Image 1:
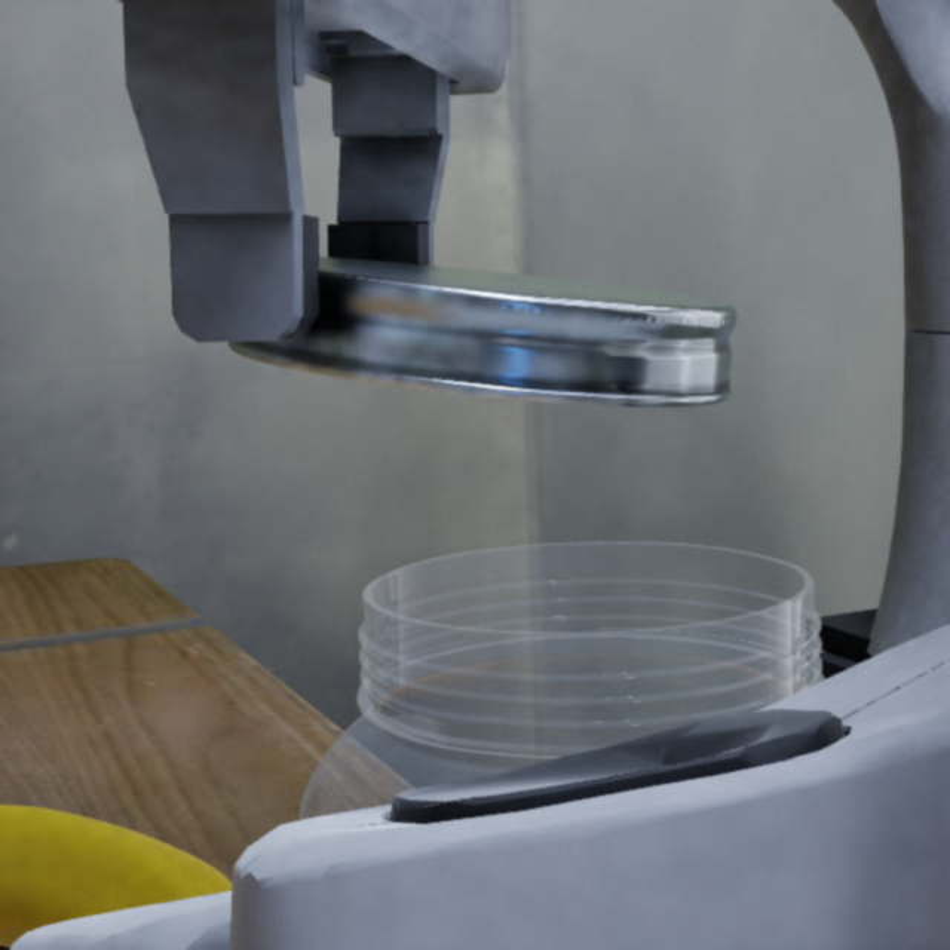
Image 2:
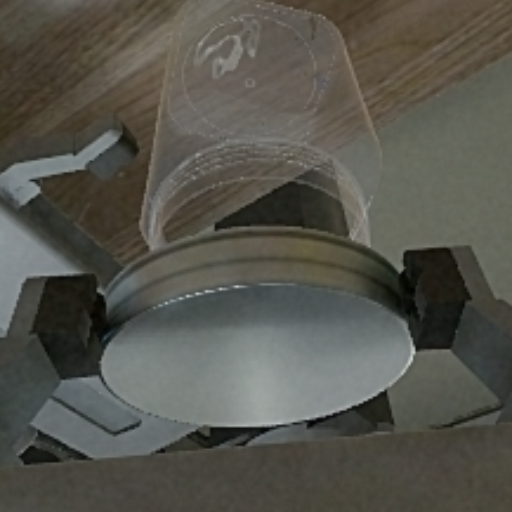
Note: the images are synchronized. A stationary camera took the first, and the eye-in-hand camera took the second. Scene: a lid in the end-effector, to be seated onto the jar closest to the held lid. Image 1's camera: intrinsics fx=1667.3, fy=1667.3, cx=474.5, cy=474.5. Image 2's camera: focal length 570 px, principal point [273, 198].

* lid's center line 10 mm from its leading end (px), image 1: [485, 310]
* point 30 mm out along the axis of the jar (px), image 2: [266, 334]
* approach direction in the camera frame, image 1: [0.04, 0.99, 0.14]
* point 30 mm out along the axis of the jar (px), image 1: [580, 406]
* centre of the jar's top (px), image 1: [586, 581]
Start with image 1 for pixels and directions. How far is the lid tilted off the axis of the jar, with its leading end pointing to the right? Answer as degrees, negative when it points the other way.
-8
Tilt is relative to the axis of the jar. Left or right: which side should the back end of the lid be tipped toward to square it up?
Left
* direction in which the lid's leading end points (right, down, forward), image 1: [-0.10, 0.98, 0.16]
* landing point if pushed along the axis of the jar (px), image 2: [251, 228]
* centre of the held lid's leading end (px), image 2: [255, 319]
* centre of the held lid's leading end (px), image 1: [479, 369]
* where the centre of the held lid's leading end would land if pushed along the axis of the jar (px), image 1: [487, 585]
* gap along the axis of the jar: 36.8 mm
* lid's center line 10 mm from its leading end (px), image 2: [257, 352]
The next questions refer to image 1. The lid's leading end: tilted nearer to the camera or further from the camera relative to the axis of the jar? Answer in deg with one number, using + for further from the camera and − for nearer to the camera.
+1
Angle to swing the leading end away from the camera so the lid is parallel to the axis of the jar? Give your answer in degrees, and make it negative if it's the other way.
-1
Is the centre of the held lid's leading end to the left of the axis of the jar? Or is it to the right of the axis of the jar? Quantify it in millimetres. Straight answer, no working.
16.7 mm left
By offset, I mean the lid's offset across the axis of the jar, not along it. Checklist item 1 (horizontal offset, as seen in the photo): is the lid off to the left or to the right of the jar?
Left
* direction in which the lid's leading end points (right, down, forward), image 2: [-0.07, -0.75, 0.66]
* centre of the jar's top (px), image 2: [261, 262]
